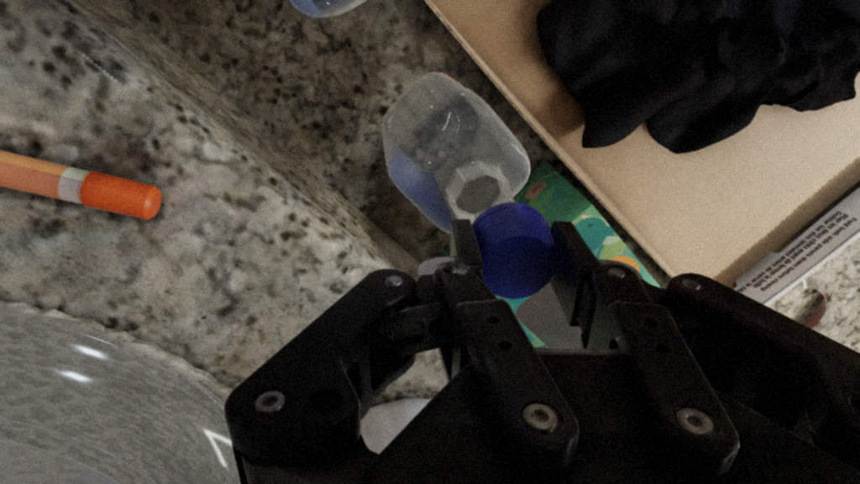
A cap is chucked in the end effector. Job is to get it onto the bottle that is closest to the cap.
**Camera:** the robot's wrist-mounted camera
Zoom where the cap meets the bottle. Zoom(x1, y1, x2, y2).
zoom(400, 160, 560, 320)
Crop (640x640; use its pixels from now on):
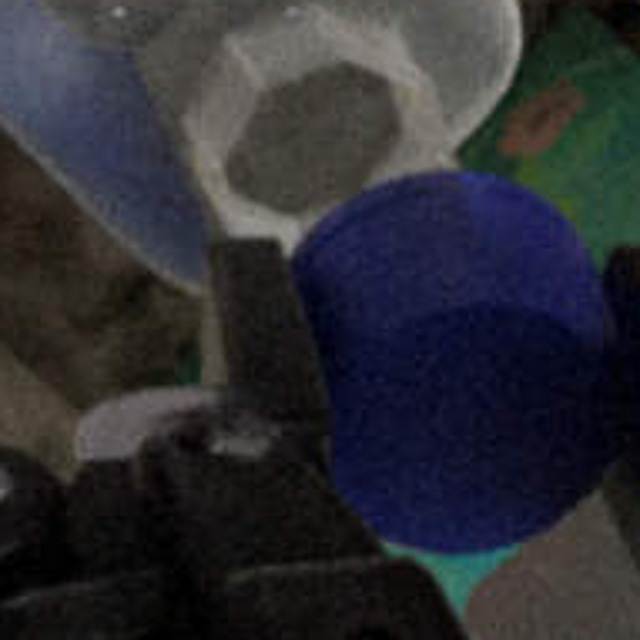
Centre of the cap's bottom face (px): [430, 318]
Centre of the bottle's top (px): [334, 169]
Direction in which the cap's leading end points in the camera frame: [-0.02, -0.46, 0.89]
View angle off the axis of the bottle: 24°
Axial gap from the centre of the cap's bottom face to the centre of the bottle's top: 17.7 mm
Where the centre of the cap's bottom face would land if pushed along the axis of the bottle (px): [383, 250]

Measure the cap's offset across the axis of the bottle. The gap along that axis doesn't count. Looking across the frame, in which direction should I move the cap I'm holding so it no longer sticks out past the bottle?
To the left.

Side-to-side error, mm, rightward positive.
5.7 mm

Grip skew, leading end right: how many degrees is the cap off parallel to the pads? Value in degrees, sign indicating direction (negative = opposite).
-1

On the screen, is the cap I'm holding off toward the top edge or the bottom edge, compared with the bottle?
bottom

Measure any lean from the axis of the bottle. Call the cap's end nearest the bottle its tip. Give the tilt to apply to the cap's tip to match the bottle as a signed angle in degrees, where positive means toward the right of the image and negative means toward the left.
-6°

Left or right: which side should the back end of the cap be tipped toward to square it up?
Right

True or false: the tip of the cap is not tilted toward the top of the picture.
False
